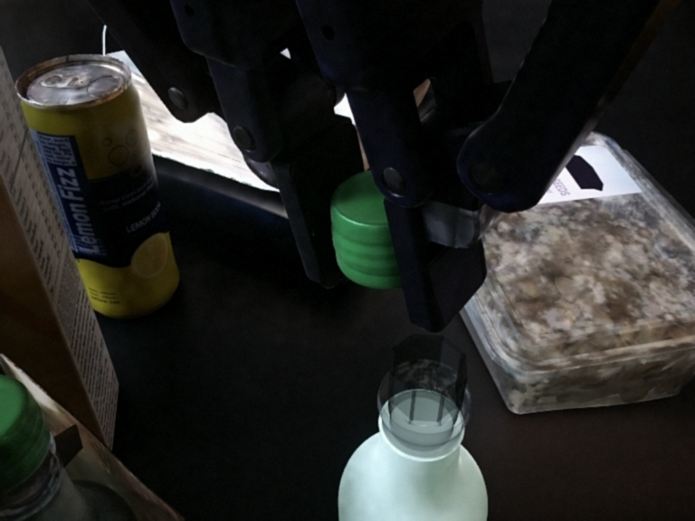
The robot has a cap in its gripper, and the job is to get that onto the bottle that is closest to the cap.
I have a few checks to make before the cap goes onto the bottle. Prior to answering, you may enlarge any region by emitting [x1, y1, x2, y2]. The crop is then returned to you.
[260, 120, 550, 410]
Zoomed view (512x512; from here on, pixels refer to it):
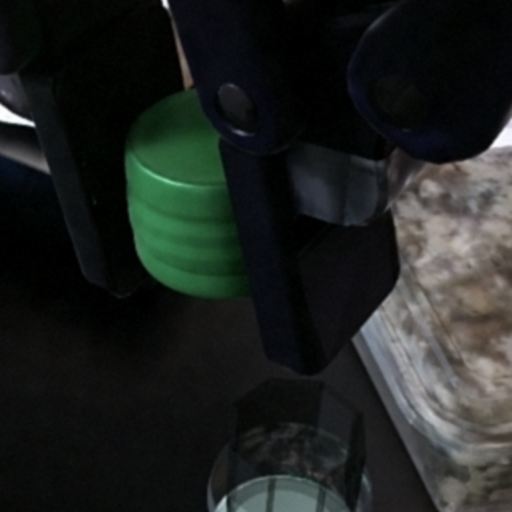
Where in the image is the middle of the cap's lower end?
(230, 242)
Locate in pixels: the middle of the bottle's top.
(297, 428)
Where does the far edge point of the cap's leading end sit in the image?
(238, 186)
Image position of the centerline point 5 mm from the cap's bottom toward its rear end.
(228, 212)
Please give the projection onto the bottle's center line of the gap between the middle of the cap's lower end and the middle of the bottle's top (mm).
31.7
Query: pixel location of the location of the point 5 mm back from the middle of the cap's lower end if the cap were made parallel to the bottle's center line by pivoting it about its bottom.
(232, 213)
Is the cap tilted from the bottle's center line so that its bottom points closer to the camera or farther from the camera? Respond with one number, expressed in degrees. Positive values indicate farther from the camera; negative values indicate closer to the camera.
-4
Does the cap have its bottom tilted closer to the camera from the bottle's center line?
Yes
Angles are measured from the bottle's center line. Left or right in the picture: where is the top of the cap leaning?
Left
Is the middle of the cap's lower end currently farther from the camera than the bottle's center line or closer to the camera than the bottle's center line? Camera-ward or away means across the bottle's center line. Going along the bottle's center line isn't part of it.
Farther
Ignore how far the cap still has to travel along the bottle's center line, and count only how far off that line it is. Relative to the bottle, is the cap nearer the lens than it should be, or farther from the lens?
Farther
